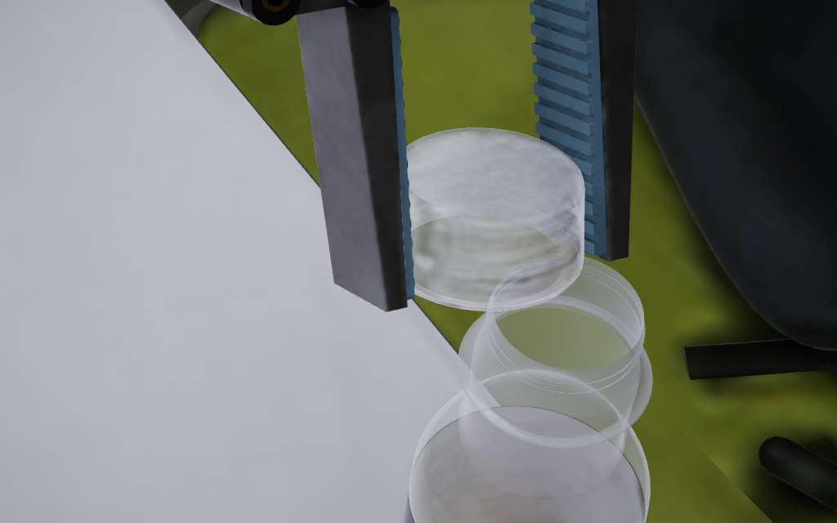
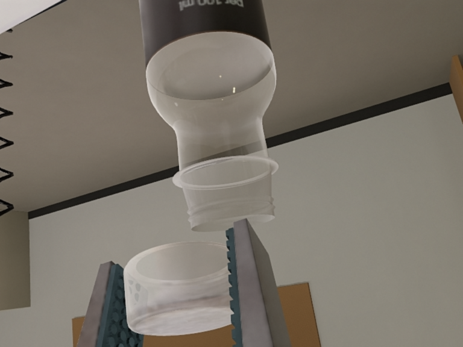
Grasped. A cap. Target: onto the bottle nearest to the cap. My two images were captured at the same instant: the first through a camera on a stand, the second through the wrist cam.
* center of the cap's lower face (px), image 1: [480, 257]
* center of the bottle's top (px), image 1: [566, 320]
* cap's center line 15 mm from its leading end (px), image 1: [485, 195]
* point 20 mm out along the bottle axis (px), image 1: [580, 257]
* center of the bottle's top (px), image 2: [232, 215]
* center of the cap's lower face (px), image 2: [184, 264]
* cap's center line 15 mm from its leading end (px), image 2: [188, 306]
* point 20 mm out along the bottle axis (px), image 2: [240, 268]
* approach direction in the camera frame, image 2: [-0.15, -0.95, 0.27]
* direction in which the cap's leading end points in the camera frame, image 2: [-0.14, -0.83, 0.53]
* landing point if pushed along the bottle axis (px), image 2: [179, 221]
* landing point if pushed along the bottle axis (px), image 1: [471, 306]

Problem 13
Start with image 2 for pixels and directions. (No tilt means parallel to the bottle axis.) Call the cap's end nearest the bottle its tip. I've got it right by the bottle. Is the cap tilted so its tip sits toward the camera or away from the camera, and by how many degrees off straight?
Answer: Tip away from the camera, 17°

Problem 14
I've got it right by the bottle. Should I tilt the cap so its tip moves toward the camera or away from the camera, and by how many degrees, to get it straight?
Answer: Tip toward the camera, 17°

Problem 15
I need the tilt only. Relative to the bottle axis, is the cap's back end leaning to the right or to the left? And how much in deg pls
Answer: 1° left

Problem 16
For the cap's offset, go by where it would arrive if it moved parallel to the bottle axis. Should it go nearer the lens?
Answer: No

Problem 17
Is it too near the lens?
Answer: Yes

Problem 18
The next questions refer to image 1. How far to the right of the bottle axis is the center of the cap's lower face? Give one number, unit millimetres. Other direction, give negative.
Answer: -20.1

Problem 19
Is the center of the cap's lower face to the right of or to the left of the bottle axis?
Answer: left

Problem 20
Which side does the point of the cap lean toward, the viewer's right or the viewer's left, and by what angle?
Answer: The viewer's right, 6°
